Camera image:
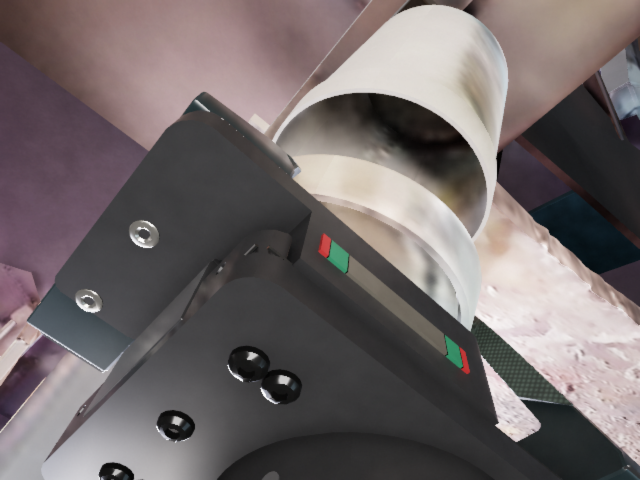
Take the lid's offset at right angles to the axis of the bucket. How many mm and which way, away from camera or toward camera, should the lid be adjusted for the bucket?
9.0 mm toward the camera.
